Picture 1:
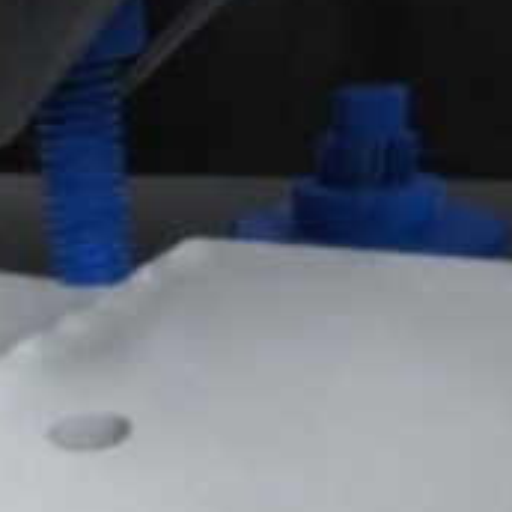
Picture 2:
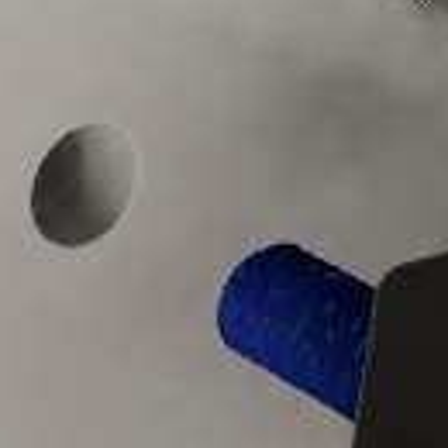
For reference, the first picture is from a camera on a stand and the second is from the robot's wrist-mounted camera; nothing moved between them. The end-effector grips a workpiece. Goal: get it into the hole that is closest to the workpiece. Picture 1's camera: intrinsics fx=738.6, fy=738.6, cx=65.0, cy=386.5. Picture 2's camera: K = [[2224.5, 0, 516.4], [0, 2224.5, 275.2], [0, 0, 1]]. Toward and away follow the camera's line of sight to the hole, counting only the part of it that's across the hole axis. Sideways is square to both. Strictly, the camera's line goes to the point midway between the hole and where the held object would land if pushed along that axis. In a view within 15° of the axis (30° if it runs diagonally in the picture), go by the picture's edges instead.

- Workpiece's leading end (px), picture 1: (91, 274)
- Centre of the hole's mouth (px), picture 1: (88, 429)
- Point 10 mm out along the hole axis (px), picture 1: (81, 346)
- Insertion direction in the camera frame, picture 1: [0.09, 0.89, 0.44]
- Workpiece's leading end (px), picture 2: (262, 296)
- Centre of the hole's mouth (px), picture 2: (87, 185)
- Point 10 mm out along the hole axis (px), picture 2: (178, 237)
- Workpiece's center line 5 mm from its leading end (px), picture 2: (313, 325)
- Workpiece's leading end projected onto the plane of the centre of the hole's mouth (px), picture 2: (98, 203)
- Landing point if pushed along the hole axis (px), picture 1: (103, 424)

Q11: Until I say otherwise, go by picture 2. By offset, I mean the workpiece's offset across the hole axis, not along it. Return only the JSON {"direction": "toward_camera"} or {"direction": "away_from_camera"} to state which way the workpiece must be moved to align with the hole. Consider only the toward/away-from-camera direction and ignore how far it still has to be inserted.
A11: {"direction": "toward_camera"}

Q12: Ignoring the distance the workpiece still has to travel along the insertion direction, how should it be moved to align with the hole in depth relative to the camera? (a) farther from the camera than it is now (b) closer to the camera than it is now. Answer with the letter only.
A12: b

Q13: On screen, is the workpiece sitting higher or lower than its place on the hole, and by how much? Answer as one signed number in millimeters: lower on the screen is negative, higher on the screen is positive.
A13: -0.7 mm
